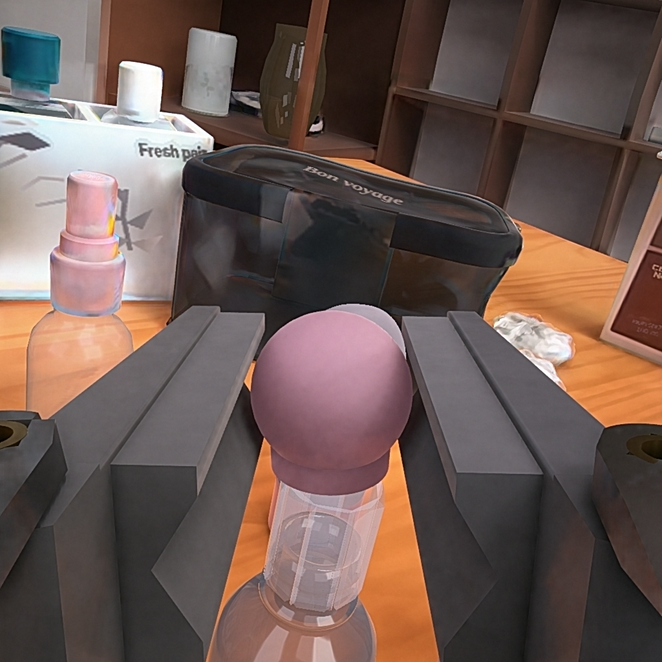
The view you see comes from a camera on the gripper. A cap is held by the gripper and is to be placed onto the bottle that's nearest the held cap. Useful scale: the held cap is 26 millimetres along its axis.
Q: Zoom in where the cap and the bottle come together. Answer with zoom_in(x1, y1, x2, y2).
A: zoom_in(160, 270, 460, 570)
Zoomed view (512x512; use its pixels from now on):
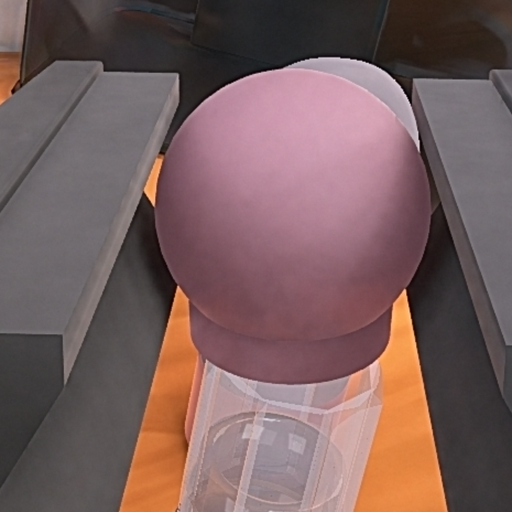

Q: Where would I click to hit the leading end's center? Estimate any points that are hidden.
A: [290, 329]

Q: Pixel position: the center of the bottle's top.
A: [297, 357]

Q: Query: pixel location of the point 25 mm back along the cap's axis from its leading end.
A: [295, 83]

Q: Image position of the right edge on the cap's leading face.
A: [390, 338]

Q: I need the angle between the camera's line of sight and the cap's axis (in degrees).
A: 59°

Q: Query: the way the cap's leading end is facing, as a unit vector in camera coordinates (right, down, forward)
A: [-0.02, 0.94, 0.34]

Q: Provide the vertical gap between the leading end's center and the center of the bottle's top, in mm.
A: 4.8 mm

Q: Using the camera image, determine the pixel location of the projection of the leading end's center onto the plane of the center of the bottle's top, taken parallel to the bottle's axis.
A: [280, 370]

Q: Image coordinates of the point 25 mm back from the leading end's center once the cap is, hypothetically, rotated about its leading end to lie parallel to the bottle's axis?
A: [344, 94]

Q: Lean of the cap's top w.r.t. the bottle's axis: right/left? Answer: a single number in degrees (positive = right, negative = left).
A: -10

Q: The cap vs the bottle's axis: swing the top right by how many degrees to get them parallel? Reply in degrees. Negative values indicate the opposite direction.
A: 10

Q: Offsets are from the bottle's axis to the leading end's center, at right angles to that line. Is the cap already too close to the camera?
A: Yes

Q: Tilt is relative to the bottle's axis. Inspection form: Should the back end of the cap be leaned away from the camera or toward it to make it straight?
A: The back end should be leaned 2° toward the camera.

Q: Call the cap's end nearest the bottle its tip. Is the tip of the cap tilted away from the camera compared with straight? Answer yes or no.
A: no
